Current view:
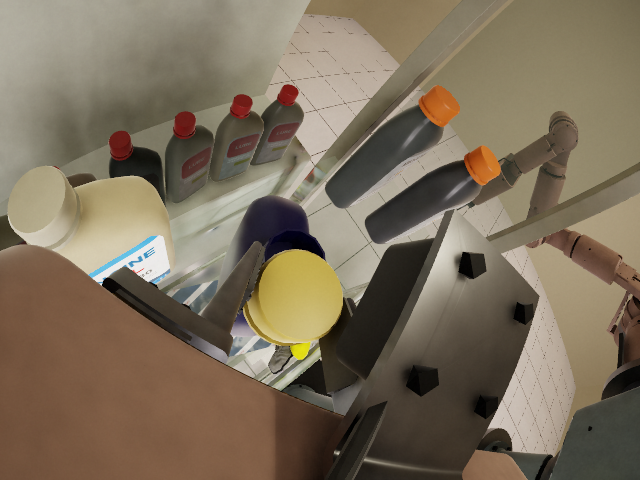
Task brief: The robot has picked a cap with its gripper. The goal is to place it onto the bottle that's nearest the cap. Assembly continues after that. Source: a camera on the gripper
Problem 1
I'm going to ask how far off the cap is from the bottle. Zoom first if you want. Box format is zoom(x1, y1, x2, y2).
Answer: zoom(100, 160, 400, 460)
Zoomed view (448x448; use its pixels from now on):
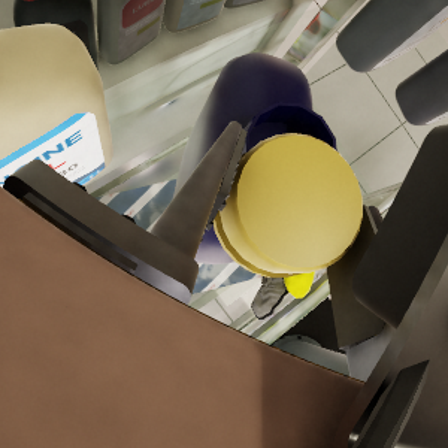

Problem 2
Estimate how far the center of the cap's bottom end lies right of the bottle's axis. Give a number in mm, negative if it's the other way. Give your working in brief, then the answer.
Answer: Leading end at (276, 212), bottle at (293, 148)
Gap along the axis ≈ 11.2 mm
Pushed straight on, it lands at (266, 216)
Its miss has a component of 24.7 px left
Scale that way ≈ 2.48 px/mm
Offset = 24.7 / 2.48 = 10.0 mm
Answer: -10.0

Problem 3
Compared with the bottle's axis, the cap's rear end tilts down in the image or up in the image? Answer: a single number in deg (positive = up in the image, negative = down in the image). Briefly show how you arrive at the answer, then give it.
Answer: Leading end at (276, 212)
20 mm back along its center line: (297, 202)
If it were straight, that would be at (297, 203)
The difference has a component of 0.2 px up in the image
At about 3.2 px/mm, that's 0.2 / 3.2 = 0.1 mm
Its rear end leans asin(0.1 / 20) = 0° that way
Answer: 0

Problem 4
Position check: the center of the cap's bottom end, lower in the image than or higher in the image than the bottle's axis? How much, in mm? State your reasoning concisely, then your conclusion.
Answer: Leading end at (276, 212), bottle at (293, 148)
Gap along the axis ≈ 11.2 mm
Pushed straight on, it lands at (266, 216)
Its miss has a component of 70.6 px down in the image
Scale that way ≈ 2.54 px/mm
Offset = 70.6 / 2.54 = 27.8 mm
Answer: 27.8 mm lower

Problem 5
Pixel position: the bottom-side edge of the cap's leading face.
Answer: (274, 277)

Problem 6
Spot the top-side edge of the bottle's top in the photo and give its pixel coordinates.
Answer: (294, 102)

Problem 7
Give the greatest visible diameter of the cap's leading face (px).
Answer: 131

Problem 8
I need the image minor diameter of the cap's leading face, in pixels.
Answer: 121

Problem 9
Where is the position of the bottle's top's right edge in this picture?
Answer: (338, 154)

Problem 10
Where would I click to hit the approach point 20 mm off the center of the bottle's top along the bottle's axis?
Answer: (313, 133)

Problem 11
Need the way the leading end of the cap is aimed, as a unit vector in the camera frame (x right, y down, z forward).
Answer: [-0.43, 0.34, 0.84]
